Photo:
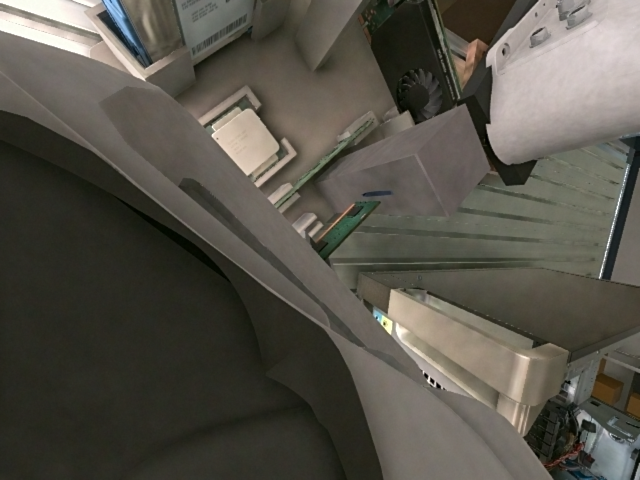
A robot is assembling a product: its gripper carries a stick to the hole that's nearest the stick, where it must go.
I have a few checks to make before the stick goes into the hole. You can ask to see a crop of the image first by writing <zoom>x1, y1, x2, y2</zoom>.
<zoom>270, 130, 410, 270</zoom>
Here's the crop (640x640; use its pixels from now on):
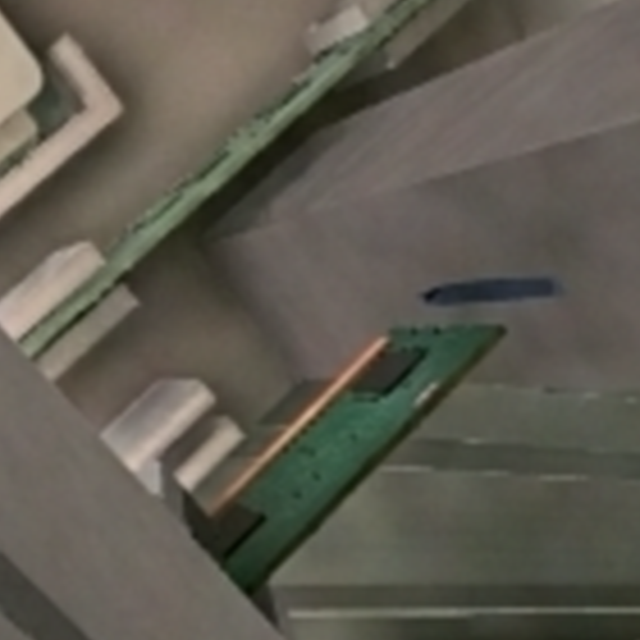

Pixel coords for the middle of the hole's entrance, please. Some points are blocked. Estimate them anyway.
(482, 291)

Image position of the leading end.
(445, 328)

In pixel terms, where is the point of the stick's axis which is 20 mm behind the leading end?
(360, 414)

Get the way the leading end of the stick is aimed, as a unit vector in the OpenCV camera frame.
[0.69, -0.70, 0.18]

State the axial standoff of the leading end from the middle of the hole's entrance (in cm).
0.48

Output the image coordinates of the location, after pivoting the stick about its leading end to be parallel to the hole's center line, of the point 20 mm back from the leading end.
(361, 413)

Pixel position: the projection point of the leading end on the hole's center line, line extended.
(461, 311)

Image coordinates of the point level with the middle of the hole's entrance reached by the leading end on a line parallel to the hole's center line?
(464, 309)

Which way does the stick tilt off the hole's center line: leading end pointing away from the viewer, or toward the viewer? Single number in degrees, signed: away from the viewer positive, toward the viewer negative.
-1

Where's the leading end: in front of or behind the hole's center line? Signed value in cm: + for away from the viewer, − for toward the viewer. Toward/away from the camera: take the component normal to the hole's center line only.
0.77

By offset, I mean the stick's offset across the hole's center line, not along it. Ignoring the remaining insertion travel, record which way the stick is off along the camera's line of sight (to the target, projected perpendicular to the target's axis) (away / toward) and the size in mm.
Away, 7.7 mm
